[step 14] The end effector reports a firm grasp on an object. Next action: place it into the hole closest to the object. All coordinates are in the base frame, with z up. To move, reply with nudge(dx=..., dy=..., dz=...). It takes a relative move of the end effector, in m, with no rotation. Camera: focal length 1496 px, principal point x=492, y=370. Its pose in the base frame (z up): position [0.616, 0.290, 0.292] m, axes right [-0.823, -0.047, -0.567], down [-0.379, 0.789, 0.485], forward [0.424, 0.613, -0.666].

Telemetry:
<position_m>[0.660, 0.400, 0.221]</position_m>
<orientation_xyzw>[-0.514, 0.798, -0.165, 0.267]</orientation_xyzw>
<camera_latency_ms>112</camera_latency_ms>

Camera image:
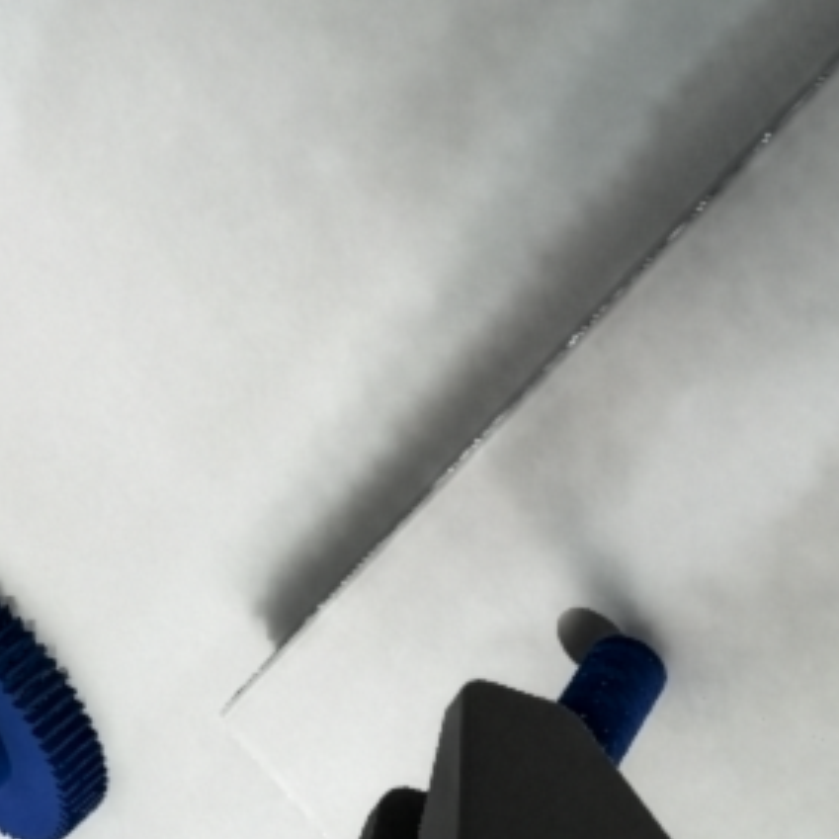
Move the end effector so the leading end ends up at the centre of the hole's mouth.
nudge(dx=0.005, dy=0.001, dz=-0.001)
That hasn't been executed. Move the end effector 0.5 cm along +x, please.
nudge(dx=0.005, dy=0.000, dz=0.000)
